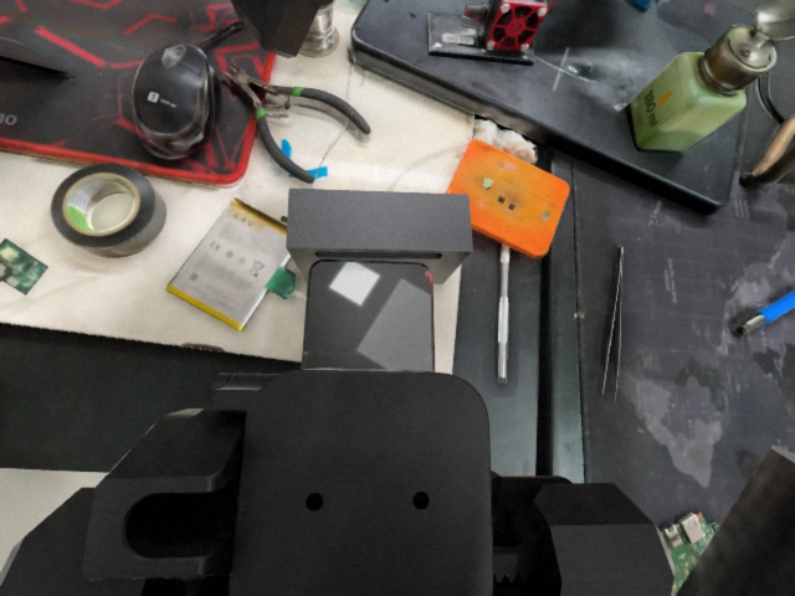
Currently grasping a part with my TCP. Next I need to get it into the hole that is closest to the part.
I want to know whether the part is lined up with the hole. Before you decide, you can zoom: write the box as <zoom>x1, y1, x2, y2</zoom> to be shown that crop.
<zoom>290, 200, 520, 430</zoom>
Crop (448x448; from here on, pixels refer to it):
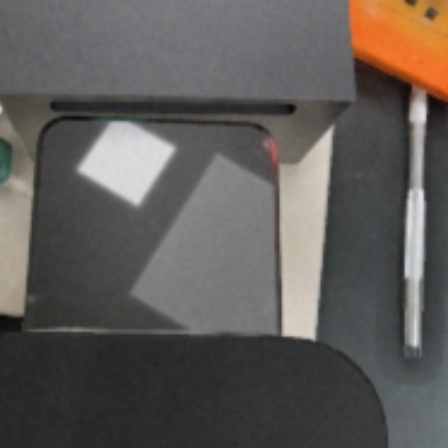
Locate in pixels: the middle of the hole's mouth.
(174, 108)
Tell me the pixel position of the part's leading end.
(159, 121)
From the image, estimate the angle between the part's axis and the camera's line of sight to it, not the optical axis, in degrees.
69
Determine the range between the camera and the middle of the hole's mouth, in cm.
22.4 cm
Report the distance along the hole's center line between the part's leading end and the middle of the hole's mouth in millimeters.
3 mm
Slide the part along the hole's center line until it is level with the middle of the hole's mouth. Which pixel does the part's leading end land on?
(159, 112)
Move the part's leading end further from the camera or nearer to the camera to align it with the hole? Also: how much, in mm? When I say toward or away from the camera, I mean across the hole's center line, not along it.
Can't tell exactly from this view: somewhere between 8 mm nearer and 2 mm further. I'd look again from closer, or from another side.
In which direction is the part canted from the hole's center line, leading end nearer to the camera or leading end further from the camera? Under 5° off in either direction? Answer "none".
none
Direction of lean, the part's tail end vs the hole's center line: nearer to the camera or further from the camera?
nearer
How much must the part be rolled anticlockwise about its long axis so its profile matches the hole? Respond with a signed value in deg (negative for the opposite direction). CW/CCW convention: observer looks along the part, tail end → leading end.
-1
